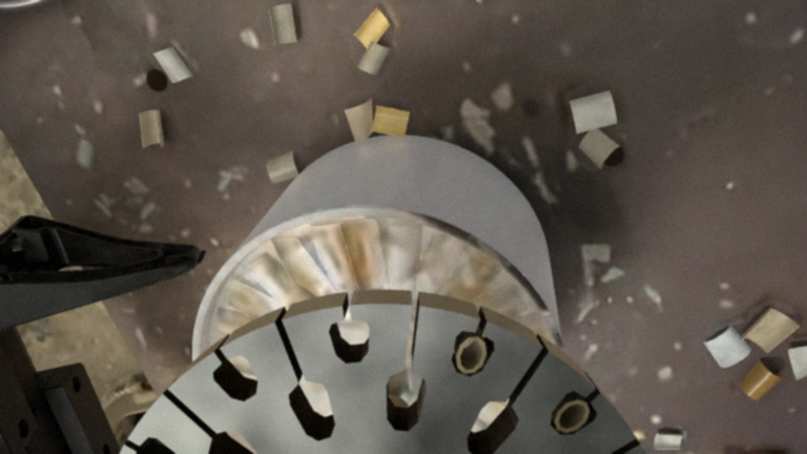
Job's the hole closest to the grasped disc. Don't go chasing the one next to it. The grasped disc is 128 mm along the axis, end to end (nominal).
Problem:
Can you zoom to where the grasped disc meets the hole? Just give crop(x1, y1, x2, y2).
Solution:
crop(270, 234, 490, 454)
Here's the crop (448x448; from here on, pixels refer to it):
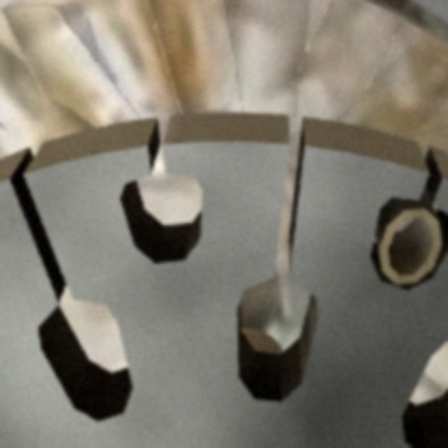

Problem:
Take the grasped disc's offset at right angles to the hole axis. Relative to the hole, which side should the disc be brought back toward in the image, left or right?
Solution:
Left

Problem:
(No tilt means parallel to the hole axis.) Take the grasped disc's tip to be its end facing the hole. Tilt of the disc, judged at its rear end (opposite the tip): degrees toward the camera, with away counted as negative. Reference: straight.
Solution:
16°

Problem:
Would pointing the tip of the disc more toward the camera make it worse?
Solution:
No

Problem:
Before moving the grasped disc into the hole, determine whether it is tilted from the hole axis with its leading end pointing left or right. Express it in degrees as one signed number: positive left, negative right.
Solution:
4

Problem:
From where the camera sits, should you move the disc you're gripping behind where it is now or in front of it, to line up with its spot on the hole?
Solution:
In front

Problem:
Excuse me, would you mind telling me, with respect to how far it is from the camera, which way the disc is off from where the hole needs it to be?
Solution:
Too far from the camera
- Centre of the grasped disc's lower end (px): [247, 365]
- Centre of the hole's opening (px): [214, 298]
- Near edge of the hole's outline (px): [228, 238]
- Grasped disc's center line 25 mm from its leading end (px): [244, 434]
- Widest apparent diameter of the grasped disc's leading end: 79 px
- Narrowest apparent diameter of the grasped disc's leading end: 74 px
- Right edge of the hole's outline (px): [285, 316]
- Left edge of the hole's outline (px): [143, 280]
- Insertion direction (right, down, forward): [0.12, -0.39, 0.91]
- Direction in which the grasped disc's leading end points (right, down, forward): [0.00, -0.15, 0.99]
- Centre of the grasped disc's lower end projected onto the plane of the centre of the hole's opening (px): [255, 328]
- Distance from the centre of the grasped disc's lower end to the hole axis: 9.1 mm
